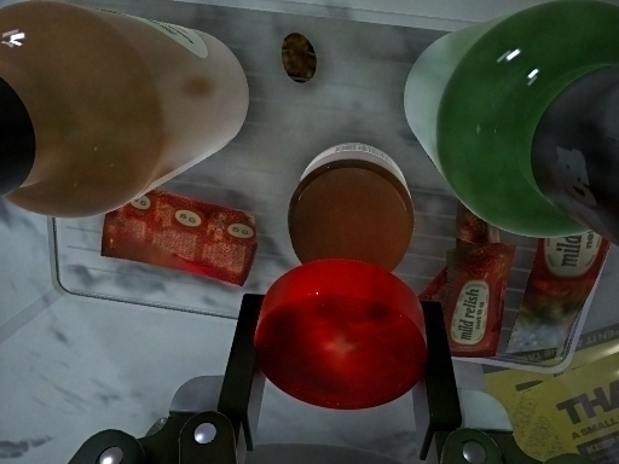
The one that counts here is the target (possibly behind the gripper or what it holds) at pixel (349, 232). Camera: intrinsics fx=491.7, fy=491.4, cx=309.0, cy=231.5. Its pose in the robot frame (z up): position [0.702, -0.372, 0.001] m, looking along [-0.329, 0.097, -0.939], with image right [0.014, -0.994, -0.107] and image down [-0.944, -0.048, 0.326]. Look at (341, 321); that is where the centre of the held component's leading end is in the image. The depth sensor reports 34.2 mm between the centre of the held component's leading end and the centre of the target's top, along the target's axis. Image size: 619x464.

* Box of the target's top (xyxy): [290, 173, 410, 286]
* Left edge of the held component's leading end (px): (261, 314)
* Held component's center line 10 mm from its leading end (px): (339, 349)
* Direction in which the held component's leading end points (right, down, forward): [0.11, -0.57, 0.81]
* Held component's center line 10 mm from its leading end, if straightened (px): (339, 341)
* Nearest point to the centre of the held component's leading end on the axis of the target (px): (345, 274)
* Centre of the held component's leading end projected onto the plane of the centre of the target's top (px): (346, 271)

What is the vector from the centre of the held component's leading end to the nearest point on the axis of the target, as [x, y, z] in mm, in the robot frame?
[14.1, -0.5, 0.0]

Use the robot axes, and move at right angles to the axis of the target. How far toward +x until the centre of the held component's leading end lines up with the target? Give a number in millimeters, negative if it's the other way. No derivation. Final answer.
14.1

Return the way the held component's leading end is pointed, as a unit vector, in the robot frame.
[0.28, 0.00, -0.96]

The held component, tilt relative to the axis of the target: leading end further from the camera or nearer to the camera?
Nearer

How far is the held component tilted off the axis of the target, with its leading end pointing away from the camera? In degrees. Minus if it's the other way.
-16

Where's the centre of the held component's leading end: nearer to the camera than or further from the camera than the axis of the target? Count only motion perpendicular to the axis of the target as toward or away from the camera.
Further

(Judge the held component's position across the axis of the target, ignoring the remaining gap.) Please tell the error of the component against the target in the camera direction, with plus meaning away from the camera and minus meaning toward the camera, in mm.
+14.1 mm

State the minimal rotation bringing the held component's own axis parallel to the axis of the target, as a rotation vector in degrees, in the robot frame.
[0, 16, 0]
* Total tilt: 16°
